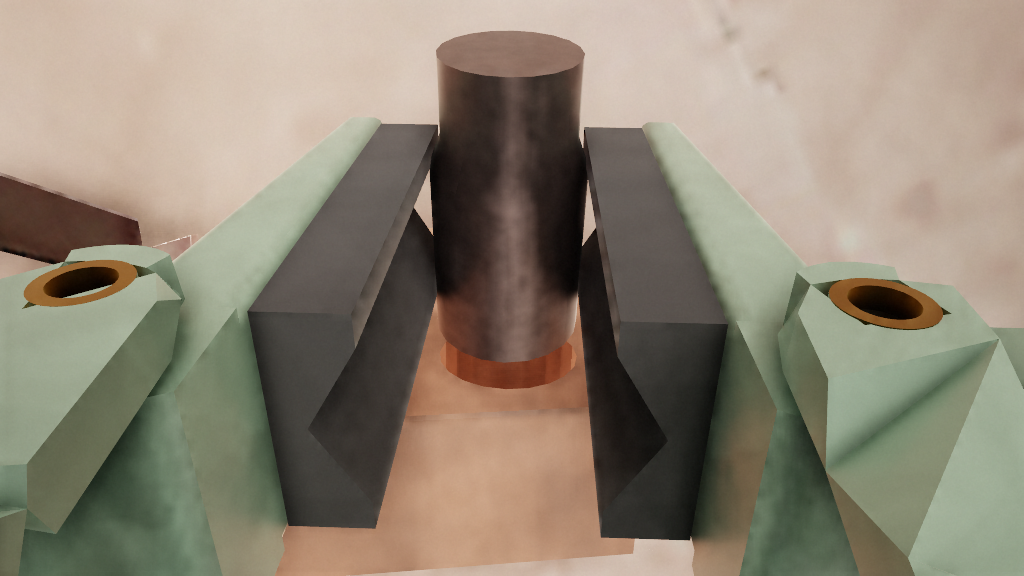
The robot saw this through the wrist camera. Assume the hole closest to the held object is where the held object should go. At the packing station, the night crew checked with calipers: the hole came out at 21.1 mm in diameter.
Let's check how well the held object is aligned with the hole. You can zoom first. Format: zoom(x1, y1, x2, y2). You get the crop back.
zoom(240, 0, 780, 540)
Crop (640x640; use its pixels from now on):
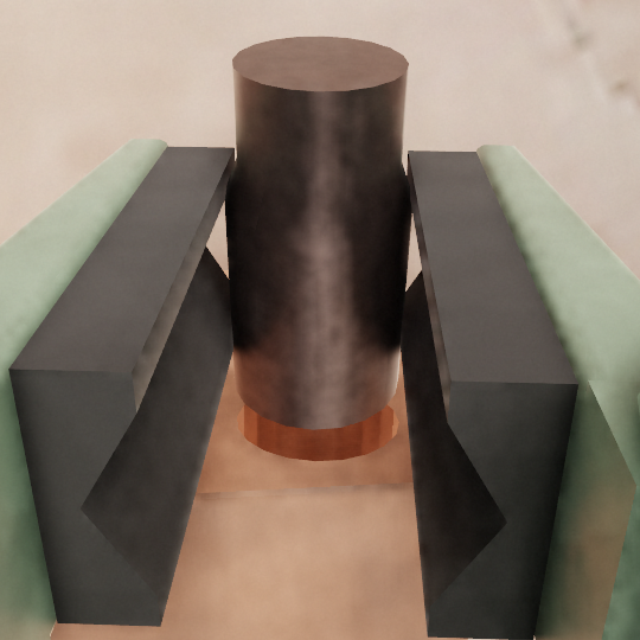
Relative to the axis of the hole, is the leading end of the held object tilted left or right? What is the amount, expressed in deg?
0 degrees
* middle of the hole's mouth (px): [317, 419]
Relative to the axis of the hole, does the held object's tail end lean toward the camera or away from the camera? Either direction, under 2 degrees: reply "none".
toward
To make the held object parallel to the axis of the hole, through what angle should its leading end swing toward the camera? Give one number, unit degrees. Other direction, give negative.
12
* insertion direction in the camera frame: [-0.02, 0.92, 0.39]
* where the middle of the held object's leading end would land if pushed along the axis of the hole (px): [314, 440]
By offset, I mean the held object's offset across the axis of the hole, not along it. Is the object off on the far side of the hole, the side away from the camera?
No
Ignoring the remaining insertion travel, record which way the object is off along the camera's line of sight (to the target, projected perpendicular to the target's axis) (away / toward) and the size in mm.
Toward, 6 mm
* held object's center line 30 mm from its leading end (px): [319, 140]
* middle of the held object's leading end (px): [316, 375]
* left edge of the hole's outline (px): [237, 417]
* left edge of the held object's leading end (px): [233, 373]
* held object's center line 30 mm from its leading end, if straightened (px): [321, 124]
